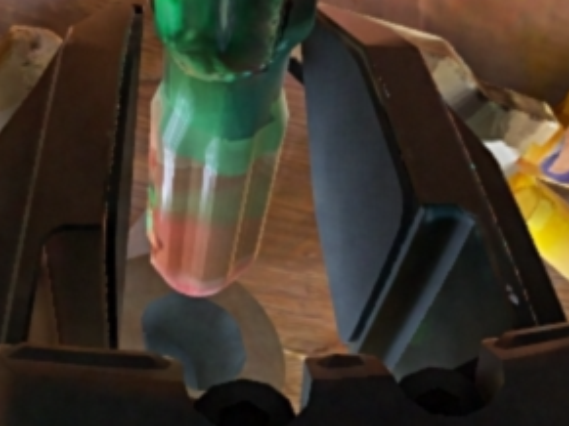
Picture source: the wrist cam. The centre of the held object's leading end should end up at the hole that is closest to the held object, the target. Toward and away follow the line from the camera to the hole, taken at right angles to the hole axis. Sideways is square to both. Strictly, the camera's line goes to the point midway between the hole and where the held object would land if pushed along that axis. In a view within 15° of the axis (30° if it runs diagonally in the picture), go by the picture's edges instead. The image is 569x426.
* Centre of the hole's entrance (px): [194, 339]
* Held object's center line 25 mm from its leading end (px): [210, 192]
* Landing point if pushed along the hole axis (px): [154, 314]
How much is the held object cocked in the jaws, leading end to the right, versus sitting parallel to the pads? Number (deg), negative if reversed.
-1.4
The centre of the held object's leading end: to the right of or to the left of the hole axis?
Left
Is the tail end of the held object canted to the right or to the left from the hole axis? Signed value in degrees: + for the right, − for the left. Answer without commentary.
-17.7
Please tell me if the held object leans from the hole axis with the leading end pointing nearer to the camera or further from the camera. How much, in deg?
17.6° further
